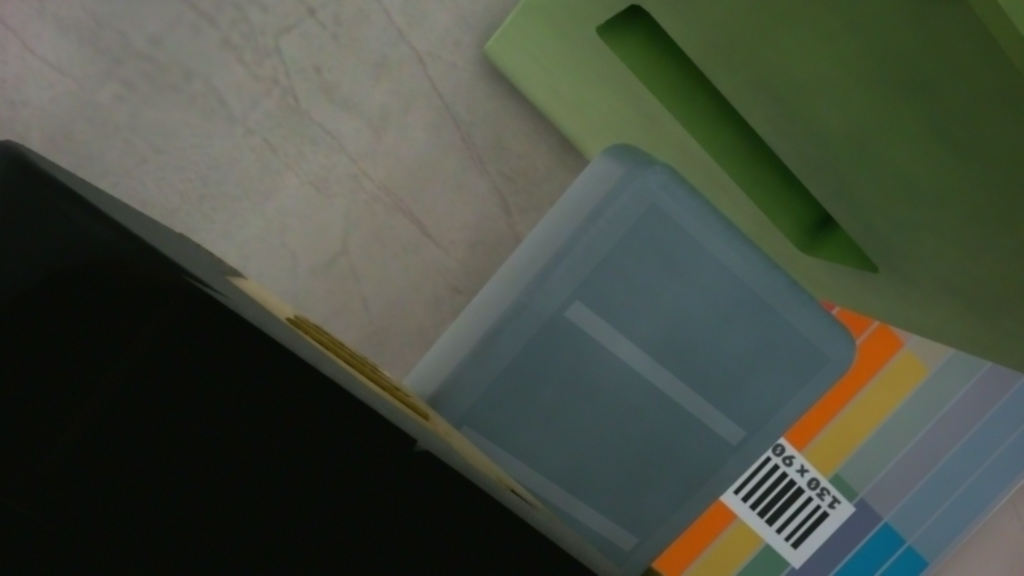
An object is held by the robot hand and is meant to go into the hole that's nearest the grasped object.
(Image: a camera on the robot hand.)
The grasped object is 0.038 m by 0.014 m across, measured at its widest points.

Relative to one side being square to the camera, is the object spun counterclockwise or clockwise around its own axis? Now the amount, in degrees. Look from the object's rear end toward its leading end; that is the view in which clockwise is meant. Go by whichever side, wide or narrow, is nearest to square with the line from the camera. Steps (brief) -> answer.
Across its leading end, its midline runs from [638, 140] to [838, 324]
Square to the camera, that would run from [630, 142] to [870, 344]
So it's rolled about 30° clockwise
Answer: 30° clockwise
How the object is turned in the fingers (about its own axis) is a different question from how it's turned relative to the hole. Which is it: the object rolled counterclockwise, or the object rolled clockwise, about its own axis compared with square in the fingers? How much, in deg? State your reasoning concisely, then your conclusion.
Across its leading end, its midline runs from [638, 140] to [838, 324]
Square in the fingers, that would run from [634, 139] to [844, 329]
So it's rolled about 5° clockwise
Answer: 5° clockwise
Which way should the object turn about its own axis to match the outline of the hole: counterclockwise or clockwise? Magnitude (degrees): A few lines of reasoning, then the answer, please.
Across its leading end, its midline runs from [638, 140] to [838, 324]
Matched to the hole, that would run from [635, 139] to [844, 329]
So it's rolled about 5° clockwise
Answer: 5° counterclockwise
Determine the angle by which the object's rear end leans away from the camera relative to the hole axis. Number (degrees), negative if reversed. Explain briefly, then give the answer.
If it were straight, the object would be seen about 77° from end-on
It's seen about 86° from end-on
Its rear end leans 86 - 77 = 9° farther from the camera, so its leading end points closer to the camera
Answer: 9
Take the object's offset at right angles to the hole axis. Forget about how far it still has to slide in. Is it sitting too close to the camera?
No
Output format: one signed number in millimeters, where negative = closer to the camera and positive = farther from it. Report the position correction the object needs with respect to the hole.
-2.9
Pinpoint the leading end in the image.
[745, 239]
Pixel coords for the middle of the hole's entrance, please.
[733, 148]
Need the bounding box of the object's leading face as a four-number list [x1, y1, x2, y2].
[621, 132, 871, 348]
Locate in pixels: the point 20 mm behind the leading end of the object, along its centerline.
[630, 361]
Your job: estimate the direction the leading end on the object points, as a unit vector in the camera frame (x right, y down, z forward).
[0.64, -0.74, -0.19]
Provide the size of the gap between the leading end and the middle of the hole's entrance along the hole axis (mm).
6.3
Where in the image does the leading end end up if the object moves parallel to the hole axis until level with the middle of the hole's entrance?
[782, 199]
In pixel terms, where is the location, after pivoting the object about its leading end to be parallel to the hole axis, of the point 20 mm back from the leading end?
[629, 363]
